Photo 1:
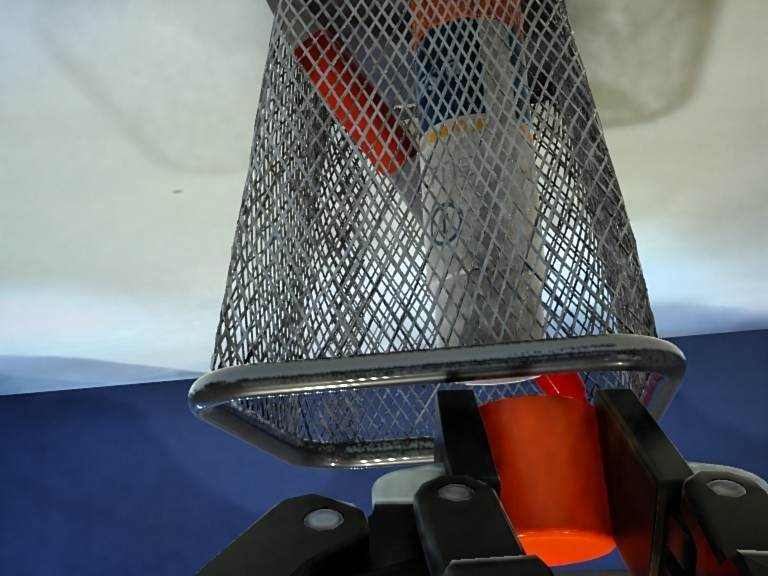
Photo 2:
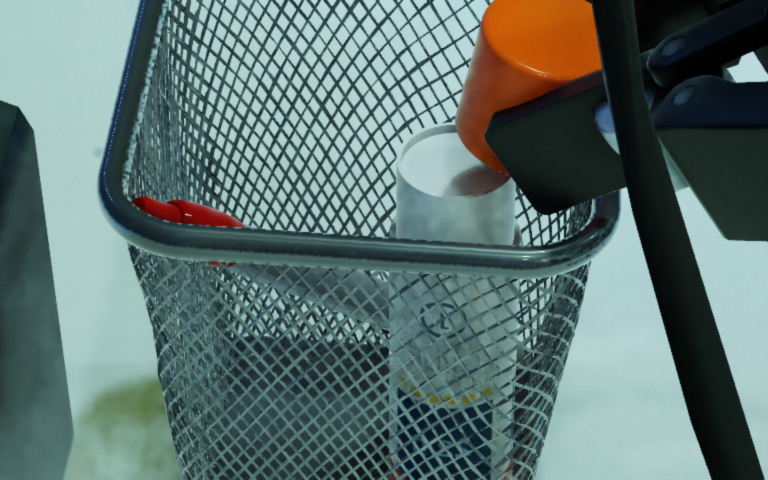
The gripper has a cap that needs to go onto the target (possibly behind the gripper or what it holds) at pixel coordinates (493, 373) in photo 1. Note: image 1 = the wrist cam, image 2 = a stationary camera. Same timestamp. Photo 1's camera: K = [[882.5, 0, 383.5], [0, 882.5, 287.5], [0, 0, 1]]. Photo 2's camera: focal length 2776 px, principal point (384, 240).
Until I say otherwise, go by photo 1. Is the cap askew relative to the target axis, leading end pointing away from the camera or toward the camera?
Away
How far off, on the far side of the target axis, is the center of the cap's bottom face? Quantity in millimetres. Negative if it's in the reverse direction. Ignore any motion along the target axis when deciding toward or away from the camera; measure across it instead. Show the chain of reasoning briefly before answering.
Photo 1: leading end at (527, 420), target at (493, 373)
Photo 2: leading end at (524, 132), target at (456, 159)
Let g be the gap along the axis, d the offset away from photo 1's camera, and s the offset to the right in photo 1
s ≈ 6.1 mm
In photo 1 it looks 9.7 mm out along the axis: 0.97 g + 0.23 d = 9.7
In photo 2 it looks 12.8 mm across the axis (right is positive): -1.0 d - 0.08 s = 12.8
Solving: g = 13.2 mm, d = -13.3 mm
Final answer: -13.3
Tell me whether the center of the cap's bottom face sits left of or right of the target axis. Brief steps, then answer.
Leading end at (527, 420), target at (493, 373)
Gap along the axis ≈ 13.2 mm
Pushed straight on, it lands at (521, 355)
Its miss has a component of 29.7 px right
Scale that way ≈ 4.86 px/mm
Offset = 29.7 / 4.86 = 6.1 mm
Final answer: Right
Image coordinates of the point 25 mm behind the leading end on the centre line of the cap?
(542, 551)
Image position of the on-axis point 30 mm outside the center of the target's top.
(504, 516)
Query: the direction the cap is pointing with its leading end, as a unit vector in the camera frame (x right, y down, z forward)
[-0.02, -0.87, 0.49]
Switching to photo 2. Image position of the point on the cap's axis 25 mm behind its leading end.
(552, 32)
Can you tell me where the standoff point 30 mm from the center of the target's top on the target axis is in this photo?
(459, 37)
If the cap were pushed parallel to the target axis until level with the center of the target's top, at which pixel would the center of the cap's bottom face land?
(521, 184)
